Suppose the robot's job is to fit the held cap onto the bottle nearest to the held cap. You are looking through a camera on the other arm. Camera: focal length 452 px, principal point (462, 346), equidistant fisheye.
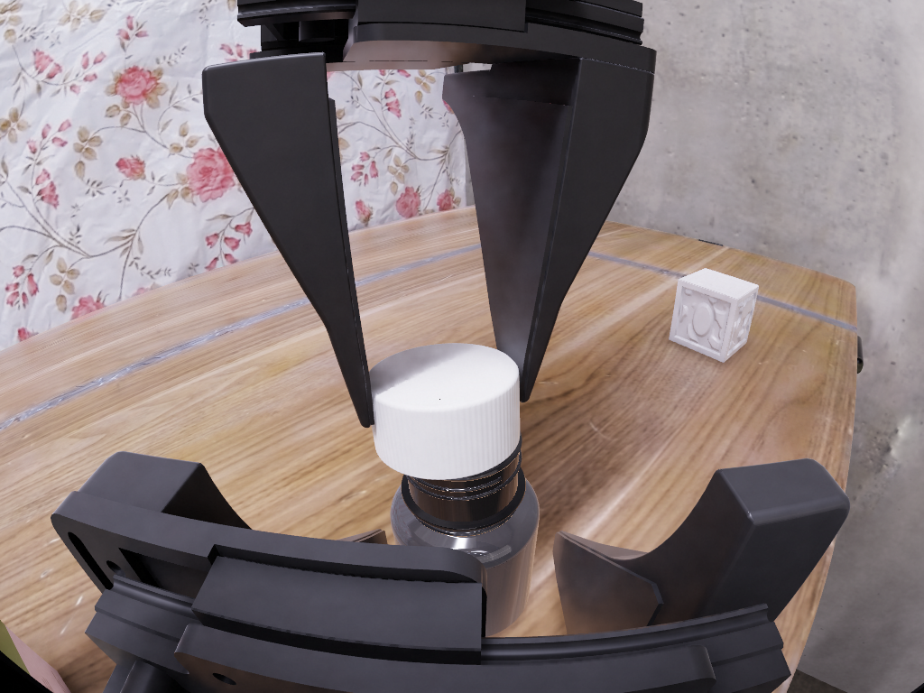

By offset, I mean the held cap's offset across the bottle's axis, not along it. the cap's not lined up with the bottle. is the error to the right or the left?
to the left
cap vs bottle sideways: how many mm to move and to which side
3.6 mm, right
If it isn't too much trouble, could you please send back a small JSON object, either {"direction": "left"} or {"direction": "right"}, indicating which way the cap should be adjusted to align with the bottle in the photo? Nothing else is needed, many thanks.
{"direction": "right"}
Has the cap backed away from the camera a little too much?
No
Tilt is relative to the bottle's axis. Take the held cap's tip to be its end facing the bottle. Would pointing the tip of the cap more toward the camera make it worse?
Yes
